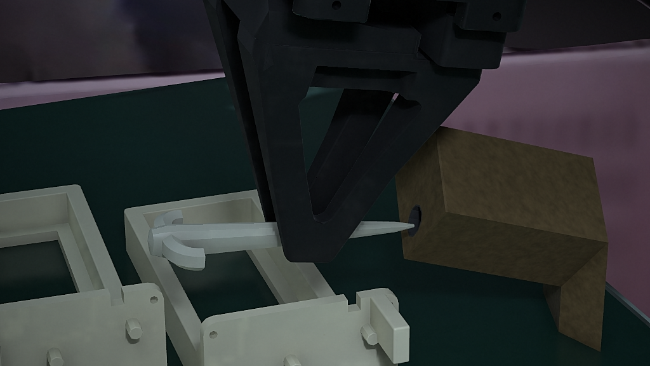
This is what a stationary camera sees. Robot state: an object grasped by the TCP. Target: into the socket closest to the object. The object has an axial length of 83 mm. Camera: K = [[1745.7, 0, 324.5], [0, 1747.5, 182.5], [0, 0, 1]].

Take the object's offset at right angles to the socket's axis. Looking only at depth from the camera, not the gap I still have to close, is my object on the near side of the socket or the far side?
It's on the near side.
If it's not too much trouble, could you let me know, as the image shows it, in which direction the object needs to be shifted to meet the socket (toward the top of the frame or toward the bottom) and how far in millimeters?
Toward the top of the frame, 1.5 mm
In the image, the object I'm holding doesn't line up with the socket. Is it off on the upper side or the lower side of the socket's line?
lower
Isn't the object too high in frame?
No
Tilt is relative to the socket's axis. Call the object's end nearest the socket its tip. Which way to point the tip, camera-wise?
Away from the camera.
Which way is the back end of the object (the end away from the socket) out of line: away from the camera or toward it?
Away from the camera
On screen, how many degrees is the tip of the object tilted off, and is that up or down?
13°, up
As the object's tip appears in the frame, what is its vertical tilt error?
Tip tilted up
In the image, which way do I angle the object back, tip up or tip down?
Tip down
